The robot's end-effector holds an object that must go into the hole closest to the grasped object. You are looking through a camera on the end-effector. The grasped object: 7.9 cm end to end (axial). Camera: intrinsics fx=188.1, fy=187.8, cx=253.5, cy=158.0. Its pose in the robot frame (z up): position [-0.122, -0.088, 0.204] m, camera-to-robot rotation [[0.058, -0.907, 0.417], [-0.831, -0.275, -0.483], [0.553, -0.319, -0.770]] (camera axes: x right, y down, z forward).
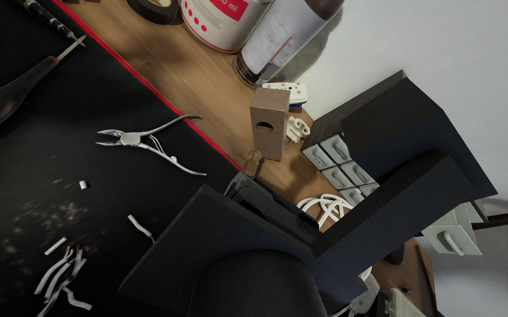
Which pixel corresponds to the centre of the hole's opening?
(264, 128)
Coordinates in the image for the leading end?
(255, 152)
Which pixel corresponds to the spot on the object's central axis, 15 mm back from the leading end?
(252, 164)
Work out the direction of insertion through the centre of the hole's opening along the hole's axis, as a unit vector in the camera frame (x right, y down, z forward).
[0.27, -0.80, 0.53]
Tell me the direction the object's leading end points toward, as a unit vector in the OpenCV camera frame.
[0.27, -0.80, 0.54]
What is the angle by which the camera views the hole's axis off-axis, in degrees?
48
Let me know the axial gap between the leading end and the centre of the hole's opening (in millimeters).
34.0
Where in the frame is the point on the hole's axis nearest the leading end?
(256, 151)
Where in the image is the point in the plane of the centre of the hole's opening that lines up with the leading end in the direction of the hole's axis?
(263, 129)
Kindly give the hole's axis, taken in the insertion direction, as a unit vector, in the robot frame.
[0.96, -0.26, 0.00]
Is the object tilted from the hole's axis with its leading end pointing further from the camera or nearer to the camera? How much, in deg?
1 degree further
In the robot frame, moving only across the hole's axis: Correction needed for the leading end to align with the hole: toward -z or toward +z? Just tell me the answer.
+z
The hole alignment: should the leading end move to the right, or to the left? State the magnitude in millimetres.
0.3 mm right
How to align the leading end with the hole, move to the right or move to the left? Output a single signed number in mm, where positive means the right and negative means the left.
0.3
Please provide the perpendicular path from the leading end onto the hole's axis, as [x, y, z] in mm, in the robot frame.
[0.2, 0.8, 2.5]
